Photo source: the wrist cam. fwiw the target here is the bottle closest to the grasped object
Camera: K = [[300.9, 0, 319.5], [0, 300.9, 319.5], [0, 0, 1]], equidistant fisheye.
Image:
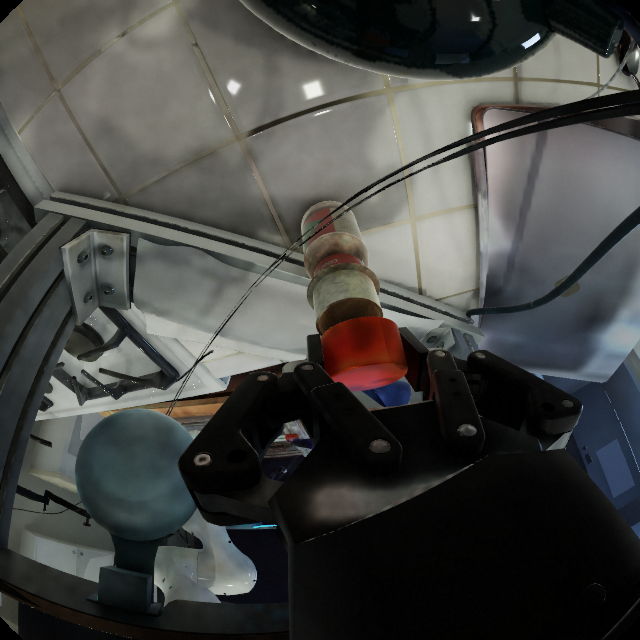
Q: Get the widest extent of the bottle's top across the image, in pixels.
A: 68
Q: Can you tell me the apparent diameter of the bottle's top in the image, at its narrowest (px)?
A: 45
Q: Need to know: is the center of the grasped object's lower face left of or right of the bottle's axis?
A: right
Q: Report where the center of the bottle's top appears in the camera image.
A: (350,322)
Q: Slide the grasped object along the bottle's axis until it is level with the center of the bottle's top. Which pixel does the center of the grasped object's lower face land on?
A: (356,324)
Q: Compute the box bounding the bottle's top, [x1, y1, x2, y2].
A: [315, 297, 383, 343]
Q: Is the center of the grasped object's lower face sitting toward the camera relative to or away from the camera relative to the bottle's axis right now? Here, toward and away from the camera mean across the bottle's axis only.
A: away
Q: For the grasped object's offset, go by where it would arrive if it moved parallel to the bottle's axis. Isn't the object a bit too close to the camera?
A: No
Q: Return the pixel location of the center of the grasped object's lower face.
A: (359,336)
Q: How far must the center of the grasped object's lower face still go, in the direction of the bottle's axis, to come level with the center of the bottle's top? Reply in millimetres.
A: 9 mm
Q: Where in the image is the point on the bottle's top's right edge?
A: (383,315)
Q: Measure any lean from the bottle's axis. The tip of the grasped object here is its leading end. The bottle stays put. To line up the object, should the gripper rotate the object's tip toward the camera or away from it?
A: Rotate the tip 13° away from the camera.
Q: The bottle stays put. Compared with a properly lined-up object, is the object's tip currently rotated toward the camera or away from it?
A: The tip is rotated 13° toward the camera.
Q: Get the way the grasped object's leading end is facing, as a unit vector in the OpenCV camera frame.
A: [-0.11, -0.86, 0.50]
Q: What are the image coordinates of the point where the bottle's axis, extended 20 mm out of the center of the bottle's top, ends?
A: (356,351)
